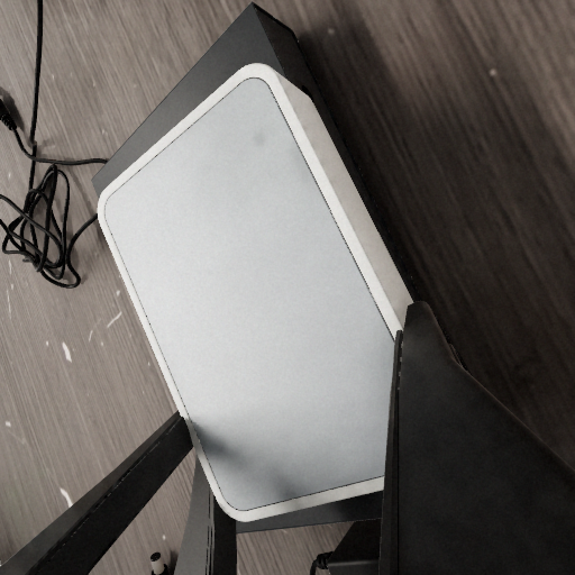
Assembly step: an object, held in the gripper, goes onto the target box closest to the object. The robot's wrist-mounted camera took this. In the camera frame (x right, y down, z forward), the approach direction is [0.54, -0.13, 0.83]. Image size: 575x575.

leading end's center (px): [282, 298]
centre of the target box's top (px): [239, 301]
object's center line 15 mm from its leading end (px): [257, 305]
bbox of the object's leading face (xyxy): [143, 80, 477, 485]
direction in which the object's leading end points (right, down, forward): [0.44, -0.10, 0.89]
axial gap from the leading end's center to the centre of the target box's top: 7 mm
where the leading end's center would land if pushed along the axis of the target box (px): [294, 295]
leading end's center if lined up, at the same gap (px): [225, 305]
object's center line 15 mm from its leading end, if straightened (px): [252, 306]
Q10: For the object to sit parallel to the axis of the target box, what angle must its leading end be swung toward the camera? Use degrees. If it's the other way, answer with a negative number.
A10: 7
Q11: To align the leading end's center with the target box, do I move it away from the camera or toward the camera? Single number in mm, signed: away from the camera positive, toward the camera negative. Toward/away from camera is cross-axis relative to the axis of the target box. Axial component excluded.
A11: 23
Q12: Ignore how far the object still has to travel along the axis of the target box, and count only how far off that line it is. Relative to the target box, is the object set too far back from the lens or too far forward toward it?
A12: Too far forward toward the lens, 23 mm.
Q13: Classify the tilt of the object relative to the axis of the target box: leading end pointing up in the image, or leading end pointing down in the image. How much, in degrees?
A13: 0 degrees
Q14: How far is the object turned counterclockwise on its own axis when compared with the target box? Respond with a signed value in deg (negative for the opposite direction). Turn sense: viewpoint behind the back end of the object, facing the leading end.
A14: 1
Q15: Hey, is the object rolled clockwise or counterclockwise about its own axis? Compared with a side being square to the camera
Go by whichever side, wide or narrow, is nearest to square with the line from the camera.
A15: counterclockwise
